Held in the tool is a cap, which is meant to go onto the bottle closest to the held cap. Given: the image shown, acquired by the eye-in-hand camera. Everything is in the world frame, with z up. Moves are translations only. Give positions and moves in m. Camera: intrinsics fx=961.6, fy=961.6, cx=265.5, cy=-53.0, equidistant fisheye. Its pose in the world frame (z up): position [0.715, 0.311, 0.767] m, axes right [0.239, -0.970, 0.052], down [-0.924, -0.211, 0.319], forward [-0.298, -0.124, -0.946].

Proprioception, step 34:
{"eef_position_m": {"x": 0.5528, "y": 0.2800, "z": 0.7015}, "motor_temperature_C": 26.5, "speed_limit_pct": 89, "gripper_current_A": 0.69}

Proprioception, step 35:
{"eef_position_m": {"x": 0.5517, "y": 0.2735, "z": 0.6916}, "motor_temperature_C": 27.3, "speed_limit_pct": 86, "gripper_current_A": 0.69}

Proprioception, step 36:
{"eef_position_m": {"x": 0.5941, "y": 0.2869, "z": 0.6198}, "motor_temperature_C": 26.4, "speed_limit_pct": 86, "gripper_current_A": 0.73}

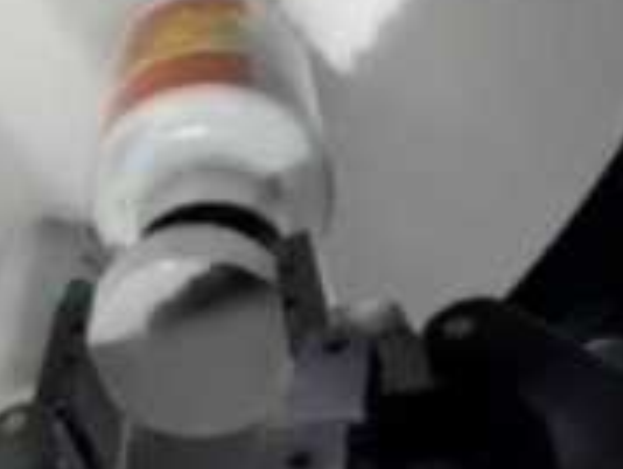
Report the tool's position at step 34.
{"x": 0.5528, "y": 0.2800, "z": 0.7015}
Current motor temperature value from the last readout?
26.4 C
